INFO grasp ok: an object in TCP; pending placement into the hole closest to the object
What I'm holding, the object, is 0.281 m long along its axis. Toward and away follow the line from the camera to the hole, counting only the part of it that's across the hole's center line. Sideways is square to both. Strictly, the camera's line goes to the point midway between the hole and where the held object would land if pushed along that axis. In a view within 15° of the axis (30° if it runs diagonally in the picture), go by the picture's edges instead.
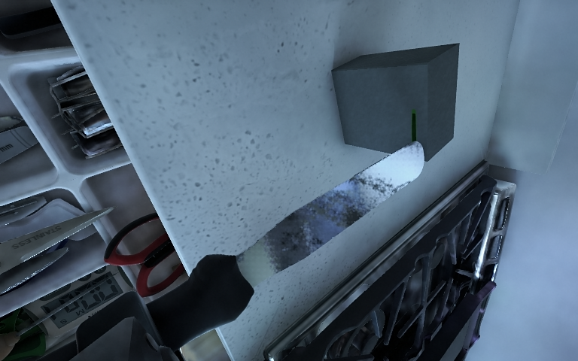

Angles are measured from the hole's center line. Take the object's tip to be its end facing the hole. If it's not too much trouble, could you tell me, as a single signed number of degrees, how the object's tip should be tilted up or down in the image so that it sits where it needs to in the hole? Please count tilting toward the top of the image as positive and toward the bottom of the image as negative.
+6°

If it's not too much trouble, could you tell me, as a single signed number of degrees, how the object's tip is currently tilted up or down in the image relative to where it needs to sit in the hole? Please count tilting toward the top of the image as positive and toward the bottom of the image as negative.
-6°

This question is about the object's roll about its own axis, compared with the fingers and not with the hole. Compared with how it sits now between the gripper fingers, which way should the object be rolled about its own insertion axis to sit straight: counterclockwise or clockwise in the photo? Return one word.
clockwise

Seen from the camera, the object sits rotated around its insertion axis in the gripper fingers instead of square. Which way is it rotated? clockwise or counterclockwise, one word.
counterclockwise

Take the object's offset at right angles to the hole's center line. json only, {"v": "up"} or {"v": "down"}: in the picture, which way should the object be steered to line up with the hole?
{"v": "up"}

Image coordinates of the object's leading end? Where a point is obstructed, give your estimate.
(423, 154)

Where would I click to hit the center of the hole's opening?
(413, 132)

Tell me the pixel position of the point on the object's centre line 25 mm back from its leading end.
(401, 169)

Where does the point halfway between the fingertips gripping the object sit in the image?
(129, 332)

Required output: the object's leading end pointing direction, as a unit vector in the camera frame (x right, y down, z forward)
[0.81, -0.43, 0.39]

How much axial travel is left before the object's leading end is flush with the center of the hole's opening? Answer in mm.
10.9 mm

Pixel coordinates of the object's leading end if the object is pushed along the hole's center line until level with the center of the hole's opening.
(431, 147)
